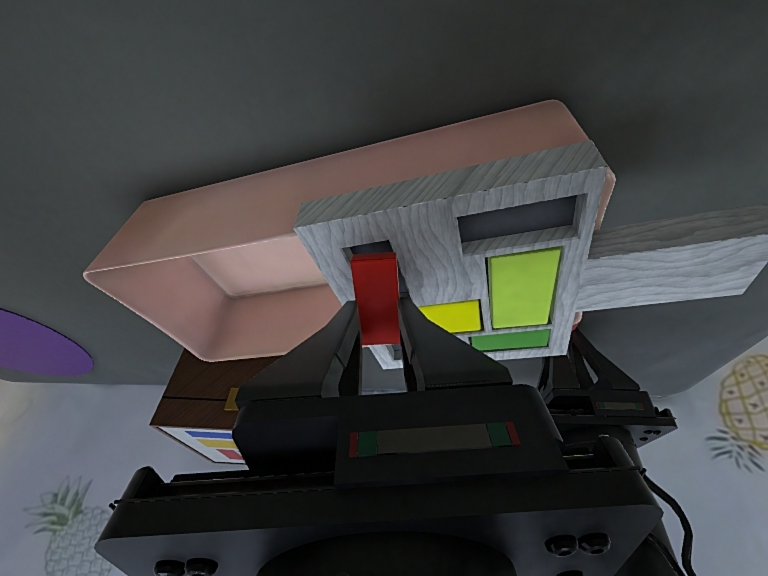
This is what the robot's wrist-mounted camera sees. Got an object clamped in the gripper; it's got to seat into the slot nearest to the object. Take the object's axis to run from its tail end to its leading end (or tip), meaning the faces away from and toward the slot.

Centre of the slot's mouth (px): (380, 278)
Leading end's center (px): (378, 296)
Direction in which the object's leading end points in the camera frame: [0.04, -0.47, 0.88]
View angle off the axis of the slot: 50.0°
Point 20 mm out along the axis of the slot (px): (377, 313)
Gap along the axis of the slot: 10.9 mm
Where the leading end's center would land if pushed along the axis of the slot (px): (379, 278)
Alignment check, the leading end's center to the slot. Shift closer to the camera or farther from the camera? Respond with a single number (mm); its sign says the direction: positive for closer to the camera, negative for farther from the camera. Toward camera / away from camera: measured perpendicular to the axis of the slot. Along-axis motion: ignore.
-0.2
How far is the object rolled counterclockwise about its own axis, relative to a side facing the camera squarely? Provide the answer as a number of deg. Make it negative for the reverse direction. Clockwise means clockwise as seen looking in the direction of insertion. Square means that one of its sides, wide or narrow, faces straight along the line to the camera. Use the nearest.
10.3
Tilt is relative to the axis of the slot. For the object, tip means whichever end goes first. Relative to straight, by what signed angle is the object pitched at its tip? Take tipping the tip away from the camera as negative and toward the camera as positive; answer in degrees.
-23.5°
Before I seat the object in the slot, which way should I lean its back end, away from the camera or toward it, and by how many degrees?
Away from the camera, by 23.5 degrees.
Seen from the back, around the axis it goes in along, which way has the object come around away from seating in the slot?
Clockwise
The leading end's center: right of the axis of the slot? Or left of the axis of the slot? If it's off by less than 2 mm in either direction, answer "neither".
neither
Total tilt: 23.5°
